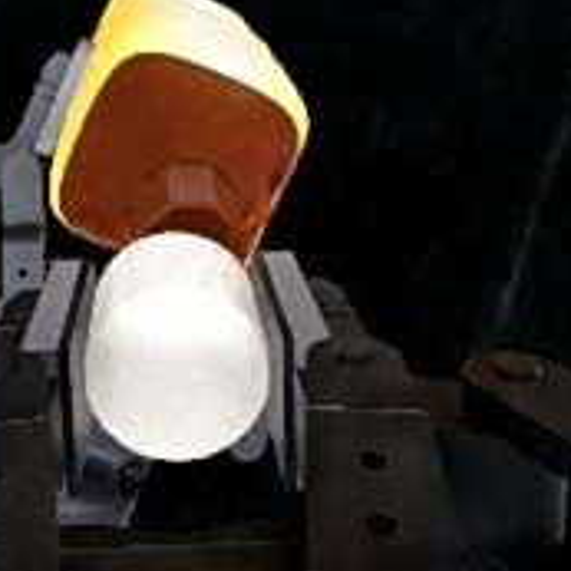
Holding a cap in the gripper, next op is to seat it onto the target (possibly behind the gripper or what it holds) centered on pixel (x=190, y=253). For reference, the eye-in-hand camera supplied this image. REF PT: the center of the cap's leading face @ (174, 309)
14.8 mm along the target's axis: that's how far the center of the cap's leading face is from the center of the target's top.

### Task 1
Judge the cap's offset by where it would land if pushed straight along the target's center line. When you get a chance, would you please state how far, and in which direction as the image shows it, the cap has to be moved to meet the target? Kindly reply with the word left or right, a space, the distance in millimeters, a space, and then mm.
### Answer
right 4.1 mm

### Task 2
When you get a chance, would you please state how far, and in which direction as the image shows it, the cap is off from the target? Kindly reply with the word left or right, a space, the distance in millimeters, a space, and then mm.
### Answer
left 4.1 mm

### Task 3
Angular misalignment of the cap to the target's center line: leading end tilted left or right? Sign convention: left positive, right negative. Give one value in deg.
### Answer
0

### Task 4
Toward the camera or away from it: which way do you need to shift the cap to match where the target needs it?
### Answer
Toward

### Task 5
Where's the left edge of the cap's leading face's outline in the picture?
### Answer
(94, 317)

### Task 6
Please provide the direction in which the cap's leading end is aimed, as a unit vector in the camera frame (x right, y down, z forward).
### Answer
[-0.01, -0.17, 0.99]

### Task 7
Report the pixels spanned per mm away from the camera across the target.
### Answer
4.7

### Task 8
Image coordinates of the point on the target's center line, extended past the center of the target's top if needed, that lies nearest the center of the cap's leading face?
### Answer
(195, 288)

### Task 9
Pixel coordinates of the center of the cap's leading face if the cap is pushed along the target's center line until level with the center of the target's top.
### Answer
(171, 273)

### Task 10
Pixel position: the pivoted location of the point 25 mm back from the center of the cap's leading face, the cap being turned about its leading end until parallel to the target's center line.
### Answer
(180, 387)

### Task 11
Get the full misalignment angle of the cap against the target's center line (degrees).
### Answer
4°
